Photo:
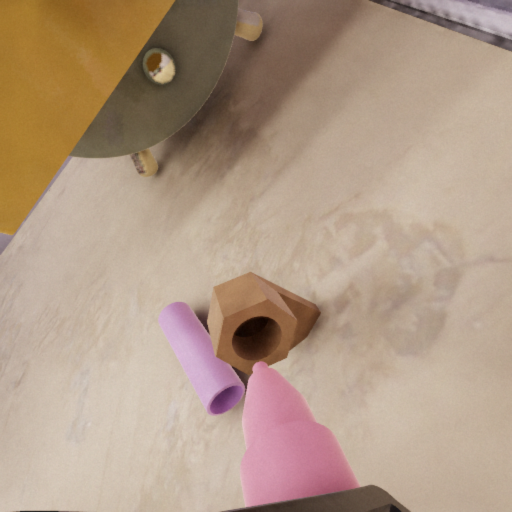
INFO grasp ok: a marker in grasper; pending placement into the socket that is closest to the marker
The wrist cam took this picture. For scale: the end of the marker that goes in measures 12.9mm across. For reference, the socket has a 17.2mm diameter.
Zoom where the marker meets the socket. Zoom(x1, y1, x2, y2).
zoom(160, 232, 440, 512)
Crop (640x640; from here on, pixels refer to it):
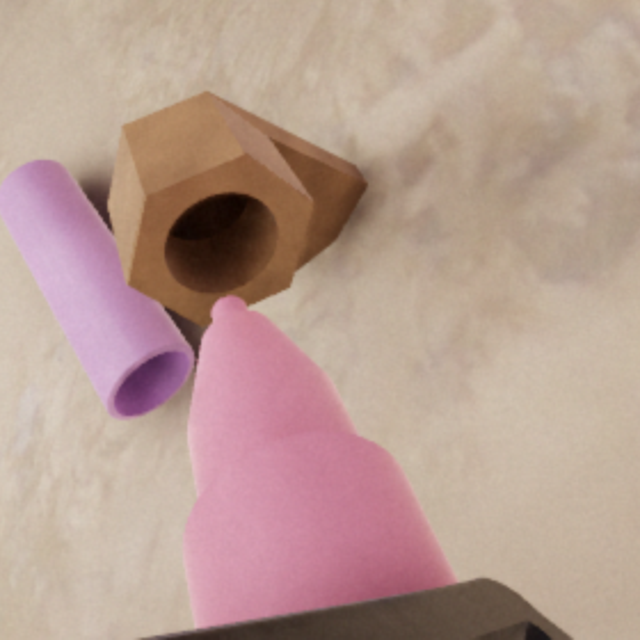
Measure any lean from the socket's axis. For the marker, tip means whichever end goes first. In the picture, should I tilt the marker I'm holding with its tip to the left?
Yes
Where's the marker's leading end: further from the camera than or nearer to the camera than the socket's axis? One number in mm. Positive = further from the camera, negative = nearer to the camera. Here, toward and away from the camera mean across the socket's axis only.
-4.1
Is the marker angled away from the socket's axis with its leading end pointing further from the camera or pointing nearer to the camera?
Further
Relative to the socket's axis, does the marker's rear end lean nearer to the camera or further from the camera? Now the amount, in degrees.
Nearer, 5°
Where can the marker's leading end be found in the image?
(227, 306)
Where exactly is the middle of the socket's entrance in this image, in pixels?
(222, 244)
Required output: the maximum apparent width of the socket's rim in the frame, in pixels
119 px
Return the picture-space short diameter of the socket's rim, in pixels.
95 px
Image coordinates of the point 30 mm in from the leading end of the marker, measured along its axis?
(296, 518)
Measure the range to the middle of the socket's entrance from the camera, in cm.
11.3 cm
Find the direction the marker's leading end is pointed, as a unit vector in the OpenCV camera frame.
[-0.19, -0.29, 0.94]
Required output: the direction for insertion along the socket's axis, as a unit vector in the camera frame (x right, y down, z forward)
[-0.26, -0.35, 0.90]
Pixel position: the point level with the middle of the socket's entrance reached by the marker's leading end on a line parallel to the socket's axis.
(196, 230)
